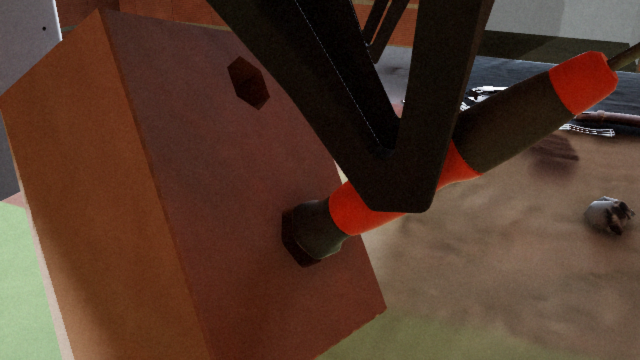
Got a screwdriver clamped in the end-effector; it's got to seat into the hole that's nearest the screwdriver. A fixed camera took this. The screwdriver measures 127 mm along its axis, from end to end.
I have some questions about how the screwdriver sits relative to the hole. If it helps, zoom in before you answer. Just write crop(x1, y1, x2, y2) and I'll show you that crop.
crop(200, 40, 520, 360)
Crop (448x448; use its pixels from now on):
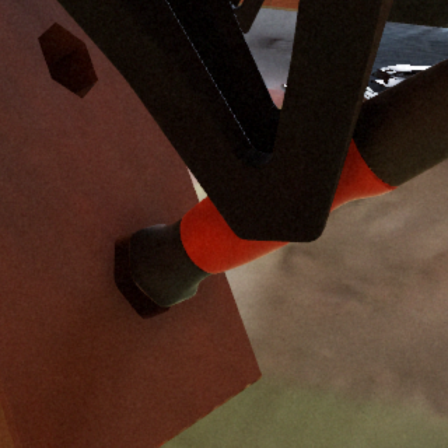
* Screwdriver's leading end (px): (150, 271)
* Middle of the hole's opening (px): (143, 274)
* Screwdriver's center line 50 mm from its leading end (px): (358, 156)
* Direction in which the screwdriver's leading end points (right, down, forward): [-0.68, 0.43, 0.59]
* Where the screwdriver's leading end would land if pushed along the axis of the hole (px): (144, 274)

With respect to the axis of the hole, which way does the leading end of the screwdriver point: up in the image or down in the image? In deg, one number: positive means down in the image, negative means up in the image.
7

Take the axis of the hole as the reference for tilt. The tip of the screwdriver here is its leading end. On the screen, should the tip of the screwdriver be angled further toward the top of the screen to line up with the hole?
Yes

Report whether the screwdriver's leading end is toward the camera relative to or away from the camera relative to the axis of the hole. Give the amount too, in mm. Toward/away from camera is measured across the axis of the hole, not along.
0 mm

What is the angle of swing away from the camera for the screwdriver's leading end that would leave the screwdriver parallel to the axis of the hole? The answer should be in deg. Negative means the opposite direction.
-4

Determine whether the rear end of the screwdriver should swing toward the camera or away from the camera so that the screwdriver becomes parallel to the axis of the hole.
Away
